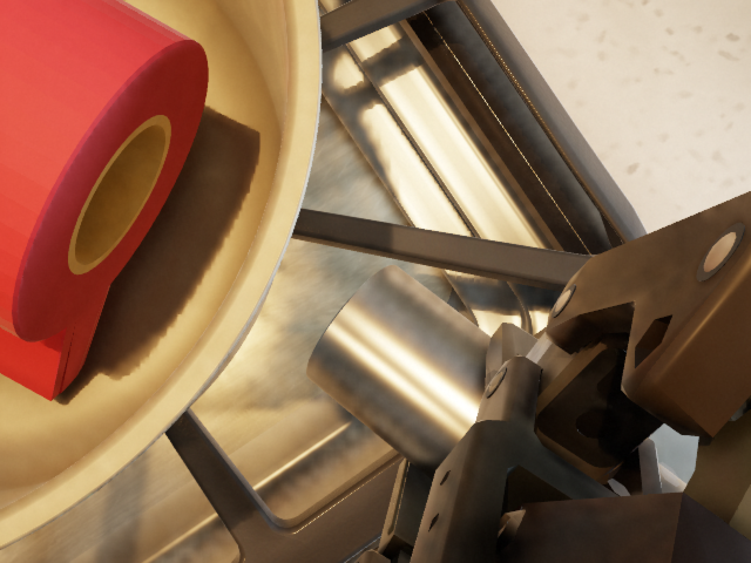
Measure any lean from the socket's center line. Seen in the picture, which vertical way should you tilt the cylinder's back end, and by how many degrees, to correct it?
Up, 9°
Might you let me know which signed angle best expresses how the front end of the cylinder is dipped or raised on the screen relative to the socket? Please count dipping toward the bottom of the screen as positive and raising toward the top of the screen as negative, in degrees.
-9°
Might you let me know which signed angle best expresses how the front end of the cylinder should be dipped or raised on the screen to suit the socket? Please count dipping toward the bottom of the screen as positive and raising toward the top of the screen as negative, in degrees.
+9°
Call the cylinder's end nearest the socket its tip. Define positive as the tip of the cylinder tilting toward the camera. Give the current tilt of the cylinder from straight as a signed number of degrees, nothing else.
-14
